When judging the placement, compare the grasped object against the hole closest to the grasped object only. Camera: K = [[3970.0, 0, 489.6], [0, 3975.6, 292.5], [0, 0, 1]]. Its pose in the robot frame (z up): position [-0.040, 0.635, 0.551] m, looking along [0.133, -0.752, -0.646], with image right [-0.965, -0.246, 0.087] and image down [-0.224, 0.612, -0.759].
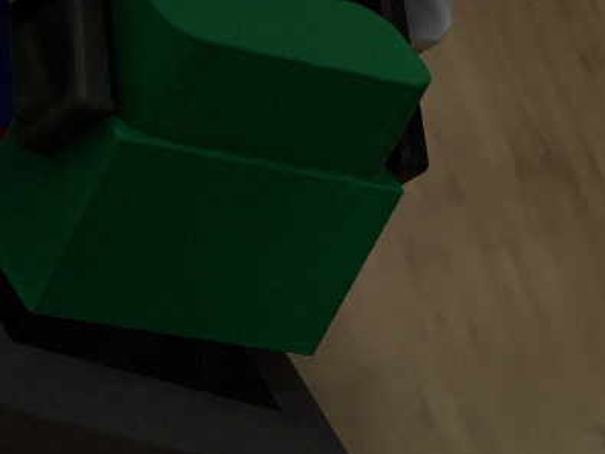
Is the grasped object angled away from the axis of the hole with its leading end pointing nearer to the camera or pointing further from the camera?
further

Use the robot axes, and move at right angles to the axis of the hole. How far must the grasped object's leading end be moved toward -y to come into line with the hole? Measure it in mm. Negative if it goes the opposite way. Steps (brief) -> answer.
Move to the right ≈ 0.1 mm, along [-0.90, 0.11, -0.42]
Move further from the camera ≈ 2.3 mm, along [0.05, -0.94, -0.34]
y: 0.1 × 0.11 + 2.3 × -0.94 = -2.2 mm
Answer: +2.2

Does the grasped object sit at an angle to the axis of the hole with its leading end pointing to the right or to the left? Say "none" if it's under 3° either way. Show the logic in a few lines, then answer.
Leading end at [141, 284]
50 mm back along its center line: [261, 59]
If it were straight, that would be at [294, 75]
The difference has a component of 36.2 px to the left
At about 5.66 px/mm, that's 36.2 / 5.66 = 6.4 mm
Its tail end leans asin(6.4 / 50) = 7° that way, so its leading end points to the right
Answer: right

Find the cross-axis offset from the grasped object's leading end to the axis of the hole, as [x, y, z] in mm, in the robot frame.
[0.0, -2.2, -0.8]

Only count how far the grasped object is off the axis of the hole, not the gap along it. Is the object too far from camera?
No

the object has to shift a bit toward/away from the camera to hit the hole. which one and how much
away, 2.3 mm

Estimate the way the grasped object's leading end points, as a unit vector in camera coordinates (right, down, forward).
[-0.46, 0.80, 0.39]

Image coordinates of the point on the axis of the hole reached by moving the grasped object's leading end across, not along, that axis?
[145, 281]
